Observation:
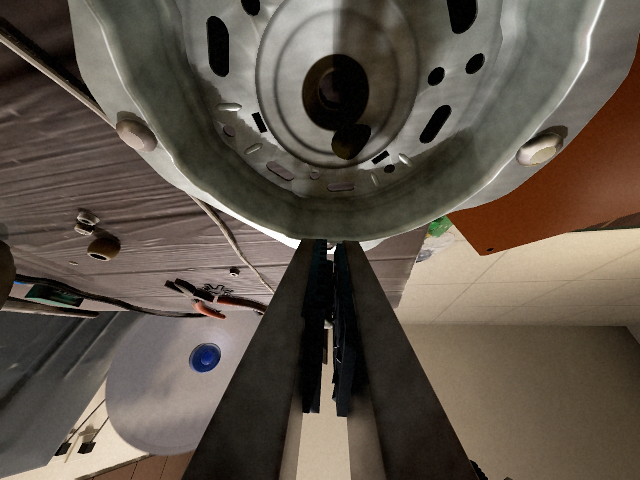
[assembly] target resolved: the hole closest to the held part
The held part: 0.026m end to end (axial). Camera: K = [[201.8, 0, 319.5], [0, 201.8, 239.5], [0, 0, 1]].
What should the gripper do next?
Swing the held part's tail end 2° closer to the camera, pivoting on its leading end. Shift the held part 3 mm closer to the camera. Then push it straight in.
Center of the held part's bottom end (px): [328, 260]
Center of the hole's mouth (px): [327, 247]
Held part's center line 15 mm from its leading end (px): [327, 296]
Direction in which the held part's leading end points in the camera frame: [0.06, -0.85, 0.53]
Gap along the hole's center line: 5 mm
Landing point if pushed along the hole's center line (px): [328, 250]
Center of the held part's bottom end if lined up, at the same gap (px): [327, 256]
